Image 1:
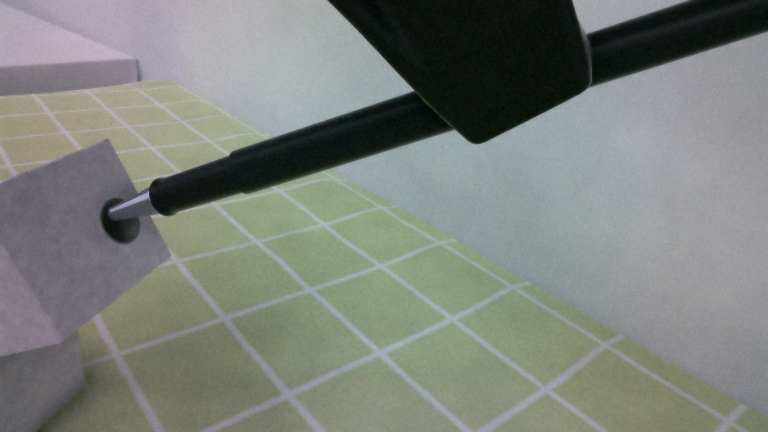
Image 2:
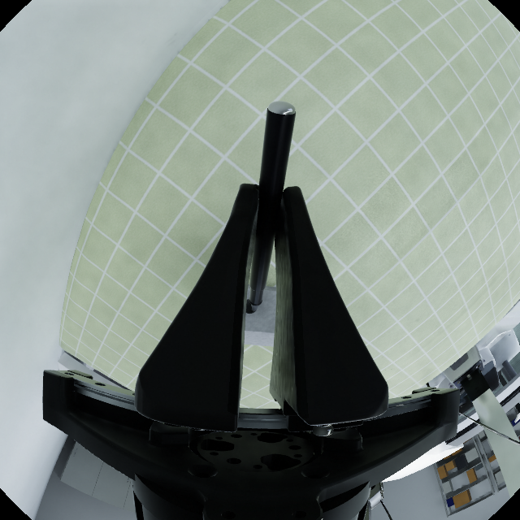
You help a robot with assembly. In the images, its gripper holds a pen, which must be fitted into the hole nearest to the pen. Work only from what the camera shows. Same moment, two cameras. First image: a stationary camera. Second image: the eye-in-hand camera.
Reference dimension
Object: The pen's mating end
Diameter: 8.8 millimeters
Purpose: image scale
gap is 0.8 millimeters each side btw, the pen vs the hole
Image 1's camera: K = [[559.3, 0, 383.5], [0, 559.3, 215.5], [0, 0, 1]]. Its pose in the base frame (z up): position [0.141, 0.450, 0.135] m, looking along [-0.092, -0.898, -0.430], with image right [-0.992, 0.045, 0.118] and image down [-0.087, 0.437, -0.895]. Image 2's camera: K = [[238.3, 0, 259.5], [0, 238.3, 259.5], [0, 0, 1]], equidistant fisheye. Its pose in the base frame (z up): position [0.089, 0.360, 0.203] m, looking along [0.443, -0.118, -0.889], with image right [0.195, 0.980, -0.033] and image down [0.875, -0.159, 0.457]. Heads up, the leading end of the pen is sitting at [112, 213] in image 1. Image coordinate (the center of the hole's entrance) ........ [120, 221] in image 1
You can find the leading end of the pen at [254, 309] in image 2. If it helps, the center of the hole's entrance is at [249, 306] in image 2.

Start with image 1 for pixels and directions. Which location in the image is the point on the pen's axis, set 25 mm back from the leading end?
[198, 186]
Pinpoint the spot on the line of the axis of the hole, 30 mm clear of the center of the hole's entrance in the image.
[220, 189]
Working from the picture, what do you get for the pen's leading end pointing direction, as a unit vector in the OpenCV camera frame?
[-0.91, 0.23, 0.36]
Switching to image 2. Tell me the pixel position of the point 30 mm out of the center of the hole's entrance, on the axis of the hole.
[251, 287]
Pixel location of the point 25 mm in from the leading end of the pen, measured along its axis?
[256, 293]
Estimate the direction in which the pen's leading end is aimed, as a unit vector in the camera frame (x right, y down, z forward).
[-0.07, 0.57, 0.82]
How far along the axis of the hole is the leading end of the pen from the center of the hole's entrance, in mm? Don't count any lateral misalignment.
2.7 mm
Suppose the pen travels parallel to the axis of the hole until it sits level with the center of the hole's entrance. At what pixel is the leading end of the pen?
[254, 310]
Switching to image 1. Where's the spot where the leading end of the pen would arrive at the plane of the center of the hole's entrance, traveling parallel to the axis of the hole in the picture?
[104, 216]
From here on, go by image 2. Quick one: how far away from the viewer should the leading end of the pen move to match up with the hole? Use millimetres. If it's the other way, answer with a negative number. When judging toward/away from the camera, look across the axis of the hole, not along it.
+2.7
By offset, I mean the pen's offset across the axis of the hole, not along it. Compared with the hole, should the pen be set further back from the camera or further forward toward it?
Further back
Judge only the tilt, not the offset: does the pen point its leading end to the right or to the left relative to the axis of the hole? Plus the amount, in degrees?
0.7° right
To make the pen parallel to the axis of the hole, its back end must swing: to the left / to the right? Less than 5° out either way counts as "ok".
ok
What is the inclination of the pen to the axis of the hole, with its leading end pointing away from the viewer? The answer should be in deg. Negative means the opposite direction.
-0.5
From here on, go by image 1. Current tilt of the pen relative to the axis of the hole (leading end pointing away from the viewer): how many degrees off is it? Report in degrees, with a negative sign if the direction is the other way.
-0.8
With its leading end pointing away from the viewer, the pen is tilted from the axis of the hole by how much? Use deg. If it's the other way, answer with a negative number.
-0.8
